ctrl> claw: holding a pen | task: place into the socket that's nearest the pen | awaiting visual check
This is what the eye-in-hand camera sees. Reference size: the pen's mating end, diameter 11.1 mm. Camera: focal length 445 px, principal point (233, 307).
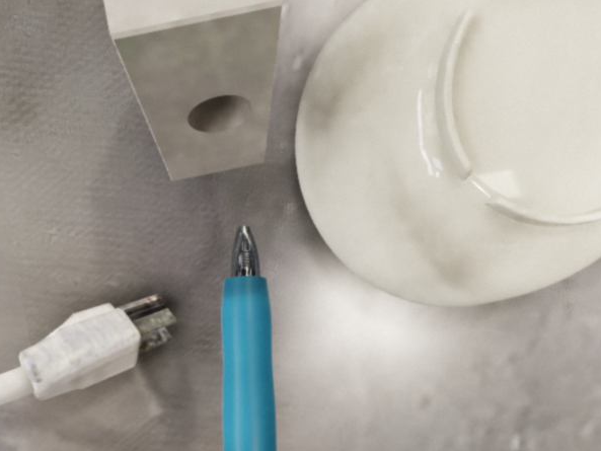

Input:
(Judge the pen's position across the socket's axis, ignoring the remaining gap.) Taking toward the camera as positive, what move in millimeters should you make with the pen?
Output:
3.1 mm
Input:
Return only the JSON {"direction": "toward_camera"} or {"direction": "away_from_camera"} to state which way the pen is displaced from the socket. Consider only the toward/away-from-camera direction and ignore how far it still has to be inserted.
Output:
{"direction": "away_from_camera"}
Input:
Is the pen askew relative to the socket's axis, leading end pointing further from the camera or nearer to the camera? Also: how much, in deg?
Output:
Further, 4°
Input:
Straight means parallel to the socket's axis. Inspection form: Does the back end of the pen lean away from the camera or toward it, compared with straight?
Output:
The back end leans 4° toward the camera.
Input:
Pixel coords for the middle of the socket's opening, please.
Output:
(220, 115)
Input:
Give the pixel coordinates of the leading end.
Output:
(243, 227)
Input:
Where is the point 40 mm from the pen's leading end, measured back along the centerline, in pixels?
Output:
(249, 407)
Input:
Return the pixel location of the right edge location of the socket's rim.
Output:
(252, 107)
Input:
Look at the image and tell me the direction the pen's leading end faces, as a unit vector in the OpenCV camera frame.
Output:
[-0.03, -0.99, 0.16]
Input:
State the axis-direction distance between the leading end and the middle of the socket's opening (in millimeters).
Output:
25.7 mm
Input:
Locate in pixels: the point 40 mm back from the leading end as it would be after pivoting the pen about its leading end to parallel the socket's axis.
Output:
(280, 403)
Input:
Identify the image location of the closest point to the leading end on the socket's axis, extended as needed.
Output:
(242, 224)
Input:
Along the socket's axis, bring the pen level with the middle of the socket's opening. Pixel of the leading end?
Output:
(221, 121)
